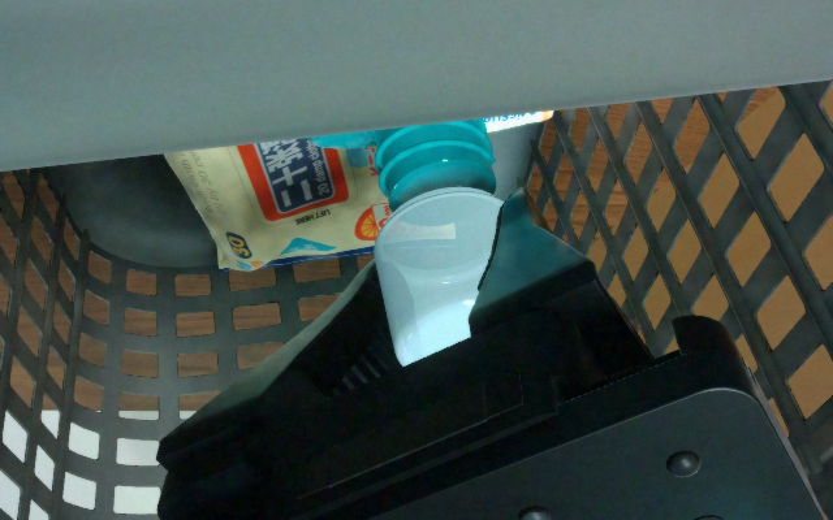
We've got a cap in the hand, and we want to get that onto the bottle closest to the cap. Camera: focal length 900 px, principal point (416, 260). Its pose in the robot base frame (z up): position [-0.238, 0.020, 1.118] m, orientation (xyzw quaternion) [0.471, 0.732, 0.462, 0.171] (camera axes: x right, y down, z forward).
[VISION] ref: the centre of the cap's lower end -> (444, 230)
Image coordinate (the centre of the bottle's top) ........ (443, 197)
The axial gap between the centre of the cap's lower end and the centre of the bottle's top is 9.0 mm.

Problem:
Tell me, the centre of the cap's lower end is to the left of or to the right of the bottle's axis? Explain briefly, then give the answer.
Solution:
Leading end at (444, 230), bottle at (443, 197)
Gap along the axis ≈ 9.0 mm
Pushed straight on, it lands at (437, 199)
Its miss has a component of 6.5 px to the left
Scale that way ≈ 4.2 px/mm
Offset = 6.5 / 4.2 = 1.5 mm
Answer: left
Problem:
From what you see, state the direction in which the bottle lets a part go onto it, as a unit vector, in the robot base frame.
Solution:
[0.00, 0.00, -1.00]
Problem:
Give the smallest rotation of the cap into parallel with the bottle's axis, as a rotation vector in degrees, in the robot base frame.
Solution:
[-3, 4, 0]
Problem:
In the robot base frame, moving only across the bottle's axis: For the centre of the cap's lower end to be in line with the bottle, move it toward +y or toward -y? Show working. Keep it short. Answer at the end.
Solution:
Move to the right ≈ 1.6 mm, along [-0.64, 0.77, 0.00]
Move further from the camera ≈ -0.2 mm, along [0.77, 0.64, 0.00]
y: 1.6 × 0.77 + -0.2 × 0.64 = 1.1 mm
Answer: +y
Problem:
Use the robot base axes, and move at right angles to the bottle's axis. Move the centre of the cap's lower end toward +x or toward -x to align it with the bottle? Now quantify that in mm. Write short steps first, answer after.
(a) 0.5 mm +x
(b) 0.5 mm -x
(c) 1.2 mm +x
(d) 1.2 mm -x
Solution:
Move to the right ≈ 1.6 mm, along [-0.64, 0.77, 0.00]
Move further from the camera ≈ -0.2 mm, along [0.77, 0.64, 0.00]
x: 1.6 × -0.64 + -0.2 × 0.77 = -1.2 mm
Answer: d
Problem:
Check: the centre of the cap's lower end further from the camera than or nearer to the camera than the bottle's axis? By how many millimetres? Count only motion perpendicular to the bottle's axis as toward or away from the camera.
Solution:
0.2 mm further
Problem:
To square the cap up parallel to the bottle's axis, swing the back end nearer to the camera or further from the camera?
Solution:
further
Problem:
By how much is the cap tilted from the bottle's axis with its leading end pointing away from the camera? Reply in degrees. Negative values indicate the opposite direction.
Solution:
6
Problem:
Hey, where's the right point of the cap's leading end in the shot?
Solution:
(507, 215)
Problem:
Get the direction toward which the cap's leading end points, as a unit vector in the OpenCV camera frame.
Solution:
[-0.17, -0.79, 0.60]
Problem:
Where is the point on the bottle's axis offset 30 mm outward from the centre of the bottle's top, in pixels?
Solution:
(470, 306)
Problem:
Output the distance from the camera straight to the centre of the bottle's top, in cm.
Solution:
21.5 cm
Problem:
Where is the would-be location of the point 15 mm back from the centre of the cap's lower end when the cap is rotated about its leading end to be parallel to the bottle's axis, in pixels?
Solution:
(458, 285)
